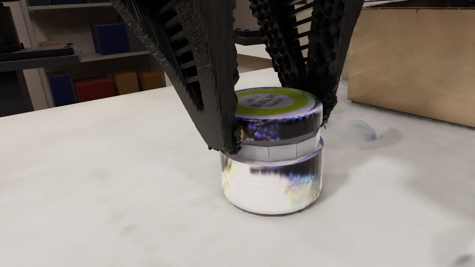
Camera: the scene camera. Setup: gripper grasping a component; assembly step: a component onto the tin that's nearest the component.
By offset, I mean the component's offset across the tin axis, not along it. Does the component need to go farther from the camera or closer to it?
Closer to the camera, by 2.1 mm.
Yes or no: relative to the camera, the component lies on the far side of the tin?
Yes
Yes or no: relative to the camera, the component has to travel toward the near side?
Yes
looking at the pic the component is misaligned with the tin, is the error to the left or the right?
to the left
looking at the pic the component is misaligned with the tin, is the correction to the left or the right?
to the right
